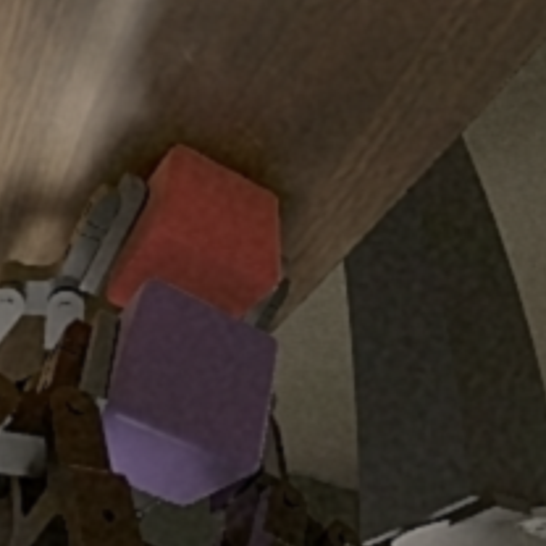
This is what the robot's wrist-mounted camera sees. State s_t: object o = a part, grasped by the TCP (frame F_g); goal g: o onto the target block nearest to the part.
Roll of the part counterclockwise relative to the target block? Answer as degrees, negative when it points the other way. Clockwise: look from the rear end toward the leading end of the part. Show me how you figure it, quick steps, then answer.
Across its leading end, its midline runs from (122, 308) to (243, 366)
Matched to the target block, that would run from (124, 307) to (241, 368)
So it's rolled about 3° counterclockwise
Answer: 3
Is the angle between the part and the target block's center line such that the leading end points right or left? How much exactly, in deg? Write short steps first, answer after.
Leading end at (185, 338)
30 mm back along its center line: (162, 427)
If it were straight, that would be at (174, 429)
The difference has a component of 12.8 px left
At about 3.74 px/mm, that's 12.8 / 3.74 = 3.4 mm
Its rear end leans asin(3.4 / 30) = 7° that way, so its leading end points right
Answer: Right, 7 degrees
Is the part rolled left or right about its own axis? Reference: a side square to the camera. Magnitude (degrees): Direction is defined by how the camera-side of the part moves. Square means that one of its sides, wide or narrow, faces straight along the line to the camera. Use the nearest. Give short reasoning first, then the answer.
Across its leading end, its midline runs from (122, 308) to (243, 366)
Square to the camera, that would run from (117, 321) to (252, 355)
So it's rolled about 19° right
Answer: Right, 19 degrees
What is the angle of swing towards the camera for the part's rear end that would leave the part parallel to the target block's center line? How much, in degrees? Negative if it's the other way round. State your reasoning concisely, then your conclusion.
Leading end at (185, 338)
30 mm back along its center line: (162, 427)
If it were straight, that would be at (174, 429)
The difference has a component of 0.3 px farther from the camera
At about 1.69 px/mm, that's 0.3 / 1.69 = 0.2 mm
Its rear end leans asin(0.2 / 30) = 0° that way
Answer: 0
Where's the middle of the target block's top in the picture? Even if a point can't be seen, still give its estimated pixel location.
(189, 293)
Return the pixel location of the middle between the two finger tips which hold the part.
(167, 383)
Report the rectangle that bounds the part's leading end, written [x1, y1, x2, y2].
[98, 270, 281, 391]
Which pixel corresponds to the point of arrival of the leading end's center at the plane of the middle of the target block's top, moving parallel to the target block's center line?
(189, 293)
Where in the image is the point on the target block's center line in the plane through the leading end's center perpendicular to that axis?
(184, 338)
